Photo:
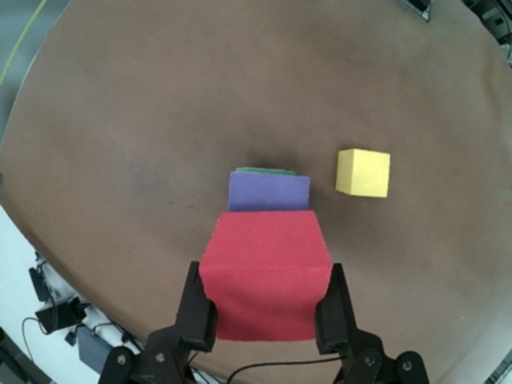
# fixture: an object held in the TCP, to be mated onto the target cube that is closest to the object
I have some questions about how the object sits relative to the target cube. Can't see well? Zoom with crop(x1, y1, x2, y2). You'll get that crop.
crop(170, 120, 420, 370)
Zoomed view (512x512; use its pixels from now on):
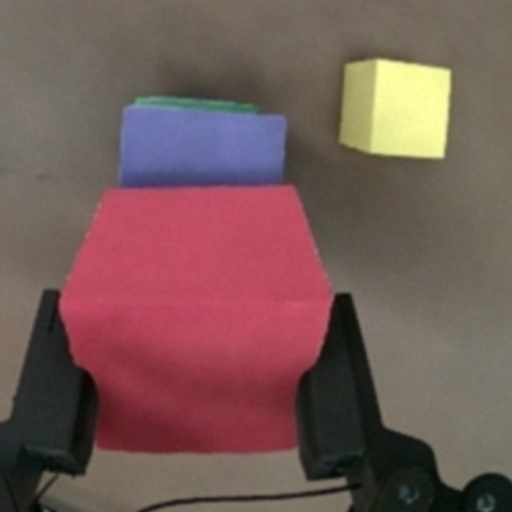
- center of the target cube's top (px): [199, 194]
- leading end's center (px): [200, 260]
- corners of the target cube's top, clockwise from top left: [122, 103], [288, 115], [270, 275], [114, 267]
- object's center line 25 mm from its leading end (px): [199, 308]
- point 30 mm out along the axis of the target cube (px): [205, 215]

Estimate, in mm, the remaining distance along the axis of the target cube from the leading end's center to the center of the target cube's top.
Hard to tell from nearly end-on: about 7 to 25 mm. A side view would help.
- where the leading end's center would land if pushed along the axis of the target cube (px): [199, 250]
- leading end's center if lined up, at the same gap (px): [201, 200]

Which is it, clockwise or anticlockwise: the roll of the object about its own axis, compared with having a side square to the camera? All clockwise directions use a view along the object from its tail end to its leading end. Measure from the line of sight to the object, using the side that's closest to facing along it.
anticlockwise

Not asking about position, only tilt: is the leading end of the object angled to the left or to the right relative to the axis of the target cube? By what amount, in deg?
7° right

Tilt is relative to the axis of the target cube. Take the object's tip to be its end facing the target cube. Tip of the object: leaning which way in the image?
Right

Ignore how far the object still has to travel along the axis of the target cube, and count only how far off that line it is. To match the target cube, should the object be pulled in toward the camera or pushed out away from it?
Pulled in

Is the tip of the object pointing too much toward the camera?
Yes

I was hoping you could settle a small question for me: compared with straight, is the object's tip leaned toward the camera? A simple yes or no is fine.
Yes

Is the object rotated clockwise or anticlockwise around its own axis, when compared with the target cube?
anticlockwise

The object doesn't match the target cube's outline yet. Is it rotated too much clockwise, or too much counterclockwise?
It's rotated too much counterclockwise.
